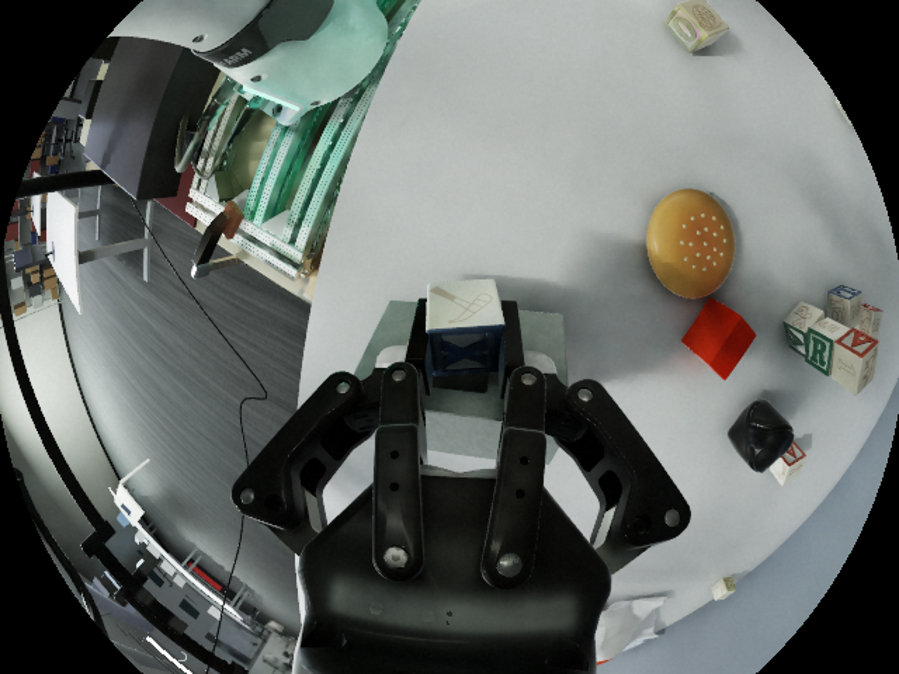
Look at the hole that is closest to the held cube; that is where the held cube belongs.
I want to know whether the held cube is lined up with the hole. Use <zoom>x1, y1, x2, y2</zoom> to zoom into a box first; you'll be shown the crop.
<zoom>370, 270, 540, 440</zoom>
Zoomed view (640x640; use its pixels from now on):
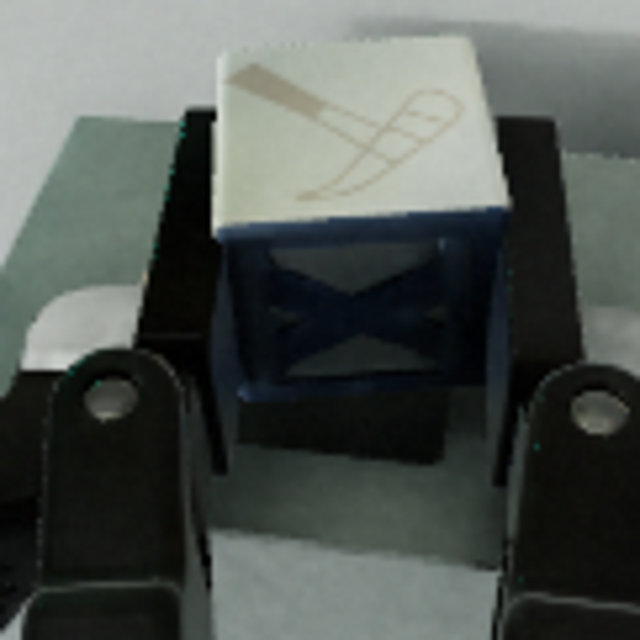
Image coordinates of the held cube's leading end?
(359, 301)
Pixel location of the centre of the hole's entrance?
(328, 344)
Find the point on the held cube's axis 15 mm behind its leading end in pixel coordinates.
(357, 215)
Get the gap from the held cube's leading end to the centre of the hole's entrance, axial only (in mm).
1.9
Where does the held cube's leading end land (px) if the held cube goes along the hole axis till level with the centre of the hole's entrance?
(360, 311)
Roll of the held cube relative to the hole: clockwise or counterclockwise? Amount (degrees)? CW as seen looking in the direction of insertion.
13° counterclockwise
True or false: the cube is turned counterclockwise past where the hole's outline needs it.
True
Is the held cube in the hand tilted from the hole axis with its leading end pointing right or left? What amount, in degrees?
1° left
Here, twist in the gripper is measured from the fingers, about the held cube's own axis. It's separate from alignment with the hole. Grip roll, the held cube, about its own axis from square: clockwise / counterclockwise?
Counterclockwise
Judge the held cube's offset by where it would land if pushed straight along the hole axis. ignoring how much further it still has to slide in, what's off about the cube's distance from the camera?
it's too far
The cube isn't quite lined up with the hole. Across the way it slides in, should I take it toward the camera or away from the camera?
toward
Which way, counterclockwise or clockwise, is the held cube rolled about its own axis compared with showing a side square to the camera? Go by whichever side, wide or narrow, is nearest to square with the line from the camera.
Counterclockwise
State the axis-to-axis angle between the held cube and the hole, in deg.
1
